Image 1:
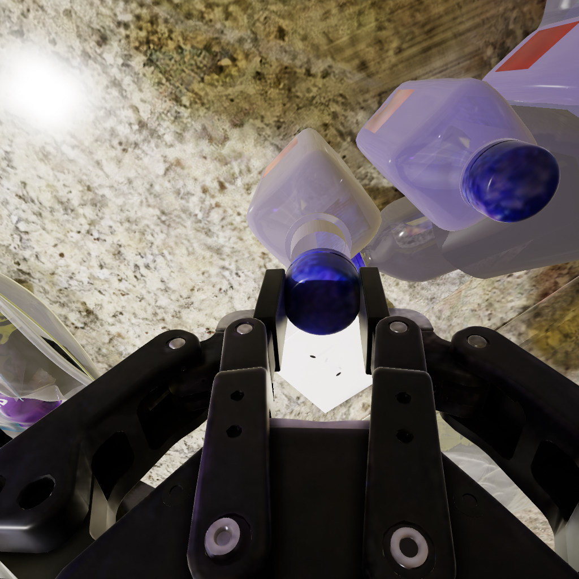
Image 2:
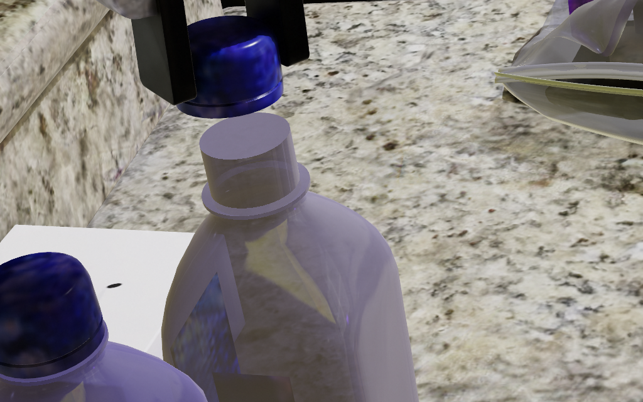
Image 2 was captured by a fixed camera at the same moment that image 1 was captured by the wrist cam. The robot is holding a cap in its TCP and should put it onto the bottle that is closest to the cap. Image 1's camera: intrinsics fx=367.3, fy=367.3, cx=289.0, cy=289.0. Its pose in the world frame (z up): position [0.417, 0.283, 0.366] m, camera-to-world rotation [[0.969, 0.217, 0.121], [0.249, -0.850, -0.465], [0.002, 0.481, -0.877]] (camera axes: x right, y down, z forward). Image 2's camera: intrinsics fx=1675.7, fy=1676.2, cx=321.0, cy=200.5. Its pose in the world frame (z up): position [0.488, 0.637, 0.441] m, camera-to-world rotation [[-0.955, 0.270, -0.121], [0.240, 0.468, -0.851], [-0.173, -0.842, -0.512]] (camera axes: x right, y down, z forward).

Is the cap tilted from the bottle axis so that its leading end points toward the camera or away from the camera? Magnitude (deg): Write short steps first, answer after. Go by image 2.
If it were straight, the cap would be seen about 63° from end-on
It's seen about 67° from end-on
Its rear end leans 67 - 63 = 4° away from the camera, so its leading end points toward the camera
Answer: toward, 4°
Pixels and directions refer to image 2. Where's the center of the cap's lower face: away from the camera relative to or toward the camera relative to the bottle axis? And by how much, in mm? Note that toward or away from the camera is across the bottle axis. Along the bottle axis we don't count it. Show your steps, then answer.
Image 2: leading end at (229, 95), bottle at (244, 135)
Image 1: leading end at (321, 281), bottle at (320, 259)
Let g be the gap along the axis, d the offset away from image 2's camera, and s the offset to the right in image 2
s ≈ -1.6 mm
In image 2 it looks 11.8 mm out along the axis: 0.88 g + 0.47 d = 11.8
In image 1 it looks 8.9 mm out along the axis: 0.42 g + 0.77 d - 0.48 s = 8.9
Solving: g = 11.0 mm, d = 4.6 mm
Answer: away, 4.6 mm
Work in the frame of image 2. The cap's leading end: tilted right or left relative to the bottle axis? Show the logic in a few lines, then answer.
Leading end at (229, 95)
10 mm back along its center line: (224, 62)
If it were straight, that would be at (222, 63)
The difference has a component of 2.7 px right
At about 3.61 px/mm, that's 2.7 / 3.61 = 0.7 mm
Its rear end leans asin(0.7 / 10) = 4° that way, so its leading end points left
Answer: left
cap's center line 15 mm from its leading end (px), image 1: (321, 300)
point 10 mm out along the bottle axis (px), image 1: (322, 269)
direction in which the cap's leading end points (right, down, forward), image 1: [0.09, -0.50, 0.86]
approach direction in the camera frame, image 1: [0.00, -0.48, 0.88]
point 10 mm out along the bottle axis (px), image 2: (237, 104)
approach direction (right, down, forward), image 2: [0.17, 0.84, 0.51]
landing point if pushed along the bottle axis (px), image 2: (237, 128)
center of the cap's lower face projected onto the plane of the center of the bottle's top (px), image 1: (319, 270)
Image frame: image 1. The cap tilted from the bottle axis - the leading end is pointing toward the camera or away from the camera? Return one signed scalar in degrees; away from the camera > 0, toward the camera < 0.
-1
